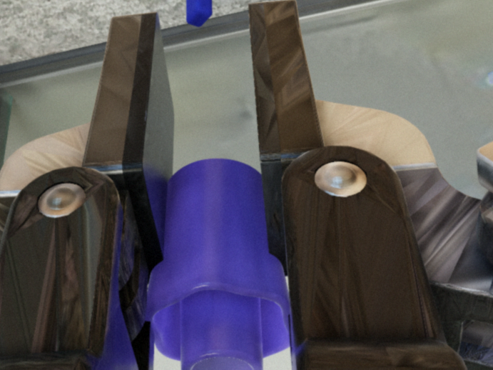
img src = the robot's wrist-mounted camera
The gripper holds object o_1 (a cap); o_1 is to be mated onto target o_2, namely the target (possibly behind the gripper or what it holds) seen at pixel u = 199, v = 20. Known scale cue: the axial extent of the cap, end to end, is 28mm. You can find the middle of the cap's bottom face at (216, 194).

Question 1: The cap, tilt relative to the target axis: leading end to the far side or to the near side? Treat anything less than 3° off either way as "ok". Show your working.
If it were straight, the cap would be seen about 68° from end-on
It's seen about 48° from end-on
Its tail end leans 68 - 48 = 20° to the near side, so its leading end points to the far side
=> Far side
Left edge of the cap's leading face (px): (164, 194)
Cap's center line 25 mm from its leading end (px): (221, 348)
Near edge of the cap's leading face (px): (216, 157)
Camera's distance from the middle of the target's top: 12.1 cm

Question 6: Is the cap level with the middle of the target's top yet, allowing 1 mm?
No
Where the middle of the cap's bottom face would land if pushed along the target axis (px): (212, 20)
